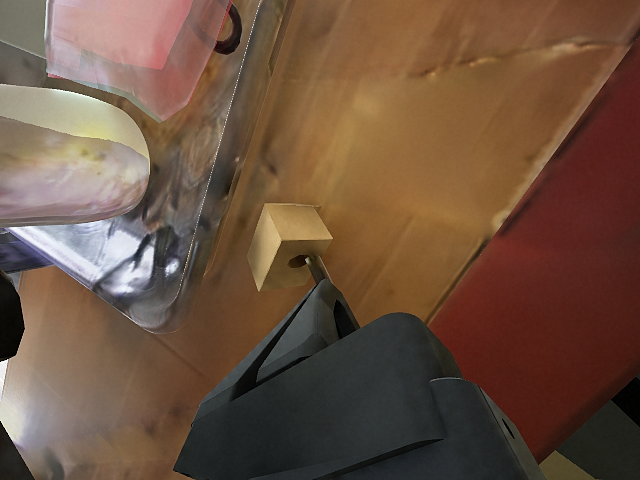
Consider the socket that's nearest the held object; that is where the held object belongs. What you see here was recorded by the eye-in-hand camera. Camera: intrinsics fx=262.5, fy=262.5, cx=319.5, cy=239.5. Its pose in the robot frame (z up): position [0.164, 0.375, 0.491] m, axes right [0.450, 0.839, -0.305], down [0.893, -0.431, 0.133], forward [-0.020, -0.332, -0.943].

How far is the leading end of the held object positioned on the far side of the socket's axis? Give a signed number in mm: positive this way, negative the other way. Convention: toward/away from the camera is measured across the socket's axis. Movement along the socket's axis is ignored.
-1.1
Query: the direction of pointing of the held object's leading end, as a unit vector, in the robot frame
[-0.90, -0.14, -0.41]
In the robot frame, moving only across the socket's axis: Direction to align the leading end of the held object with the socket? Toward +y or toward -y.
-y
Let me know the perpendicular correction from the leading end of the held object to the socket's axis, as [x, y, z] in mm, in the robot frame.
[0.6, -7.6, 2.4]
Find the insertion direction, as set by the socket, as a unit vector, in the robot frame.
[-0.83, -0.23, -0.51]
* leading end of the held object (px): (312, 256)
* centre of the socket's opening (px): (299, 261)
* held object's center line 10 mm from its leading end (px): (318, 271)
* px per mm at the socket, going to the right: 1.7
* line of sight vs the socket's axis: 57°
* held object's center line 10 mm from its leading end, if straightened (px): (319, 270)
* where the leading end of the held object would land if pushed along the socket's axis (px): (310, 254)
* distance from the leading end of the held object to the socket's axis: 8.0 mm
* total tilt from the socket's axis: 8°
